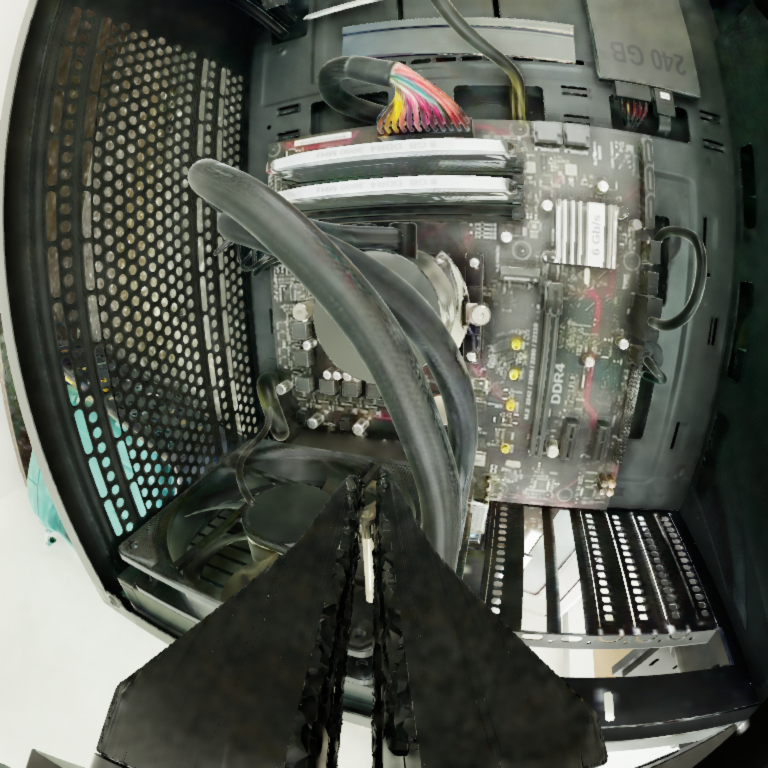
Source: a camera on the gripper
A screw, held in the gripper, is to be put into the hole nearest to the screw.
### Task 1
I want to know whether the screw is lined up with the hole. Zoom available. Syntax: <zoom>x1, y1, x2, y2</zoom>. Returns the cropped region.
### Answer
<zoom>300, 530, 440, 670</zoom>
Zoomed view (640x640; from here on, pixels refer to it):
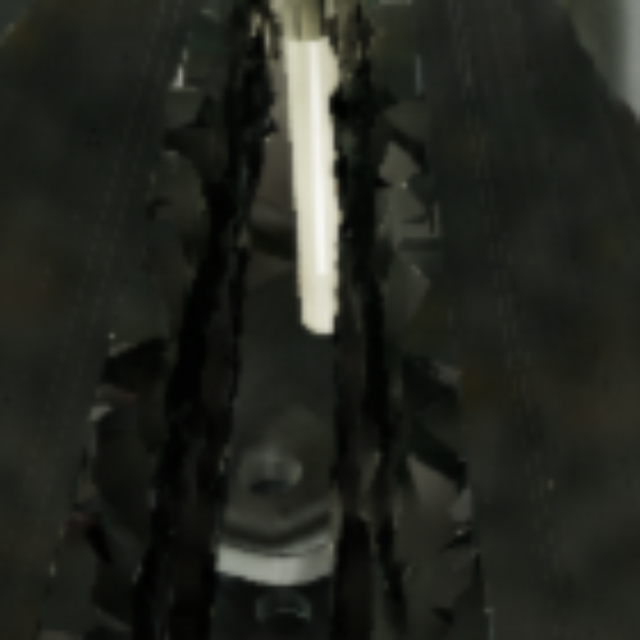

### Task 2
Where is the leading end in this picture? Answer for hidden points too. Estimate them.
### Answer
(327, 319)

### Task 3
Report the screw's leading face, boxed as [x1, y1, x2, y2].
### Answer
[302, 301, 351, 337]

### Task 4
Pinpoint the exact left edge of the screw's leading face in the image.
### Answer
(302, 321)

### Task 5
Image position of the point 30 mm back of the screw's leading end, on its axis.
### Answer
(309, 5)

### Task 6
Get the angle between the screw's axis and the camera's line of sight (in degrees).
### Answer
40°

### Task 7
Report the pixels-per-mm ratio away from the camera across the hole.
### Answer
11.0

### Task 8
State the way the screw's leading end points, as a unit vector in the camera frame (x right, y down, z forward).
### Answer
[0.02, 0.95, 0.32]

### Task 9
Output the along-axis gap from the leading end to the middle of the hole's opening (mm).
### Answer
8.9 mm

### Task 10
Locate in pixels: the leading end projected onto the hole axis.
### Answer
(262, 400)

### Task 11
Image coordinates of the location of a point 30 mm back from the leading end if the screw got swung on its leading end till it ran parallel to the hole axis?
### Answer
(312, 5)

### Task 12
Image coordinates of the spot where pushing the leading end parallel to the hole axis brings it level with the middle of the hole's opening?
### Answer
(330, 392)

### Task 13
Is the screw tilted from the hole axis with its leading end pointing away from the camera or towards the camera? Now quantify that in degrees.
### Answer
0°

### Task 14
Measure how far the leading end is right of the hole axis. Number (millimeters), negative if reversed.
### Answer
4.8

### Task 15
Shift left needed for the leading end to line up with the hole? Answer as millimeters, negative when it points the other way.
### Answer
4.8

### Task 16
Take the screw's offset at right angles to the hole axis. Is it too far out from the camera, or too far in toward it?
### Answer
Too far out from the camera, 7.1 mm.
